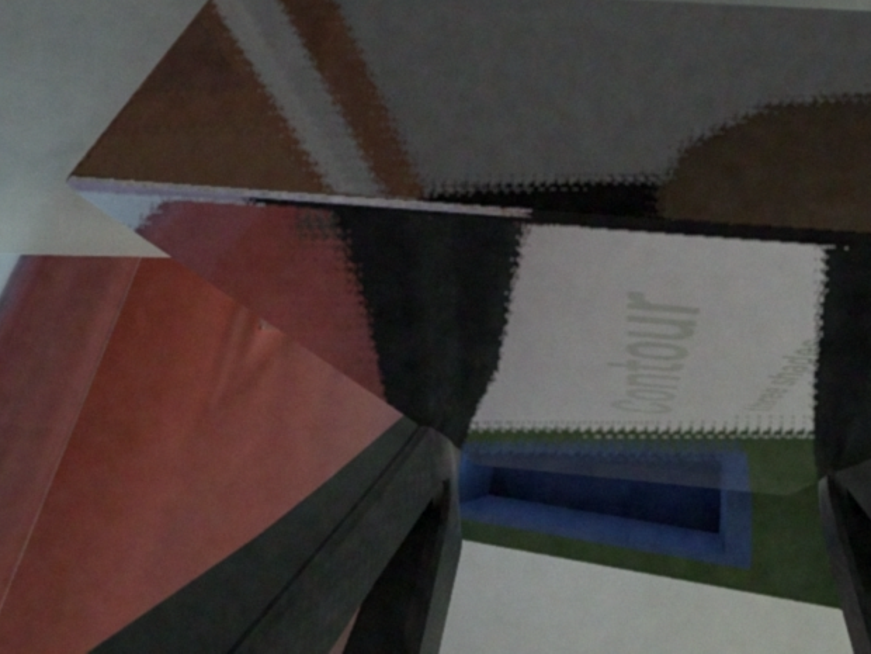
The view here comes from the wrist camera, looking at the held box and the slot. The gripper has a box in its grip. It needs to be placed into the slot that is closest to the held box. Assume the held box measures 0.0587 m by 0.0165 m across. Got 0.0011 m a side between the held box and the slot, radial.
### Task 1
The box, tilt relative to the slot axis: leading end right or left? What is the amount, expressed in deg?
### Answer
left, 6°
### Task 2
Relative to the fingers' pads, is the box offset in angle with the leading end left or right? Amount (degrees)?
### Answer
left, 1°
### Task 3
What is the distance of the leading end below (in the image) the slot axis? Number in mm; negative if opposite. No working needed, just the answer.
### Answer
-10
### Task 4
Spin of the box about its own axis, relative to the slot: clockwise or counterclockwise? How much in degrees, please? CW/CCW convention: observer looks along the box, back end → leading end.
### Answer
counterclockwise, 3°
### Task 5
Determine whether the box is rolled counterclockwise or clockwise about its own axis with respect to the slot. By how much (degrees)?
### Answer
counterclockwise, 3°
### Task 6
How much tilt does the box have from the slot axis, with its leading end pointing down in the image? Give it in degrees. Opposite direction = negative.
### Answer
+10
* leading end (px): [632, 430]
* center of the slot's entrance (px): [589, 480]
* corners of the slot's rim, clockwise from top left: [471, 414], [728, 452], [725, 555], [451, 507]
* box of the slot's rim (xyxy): [451, 414, 728, 555]
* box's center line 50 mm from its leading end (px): [635, 356]
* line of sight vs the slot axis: 10°
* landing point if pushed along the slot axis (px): [641, 429]
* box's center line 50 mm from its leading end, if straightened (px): [594, 433]
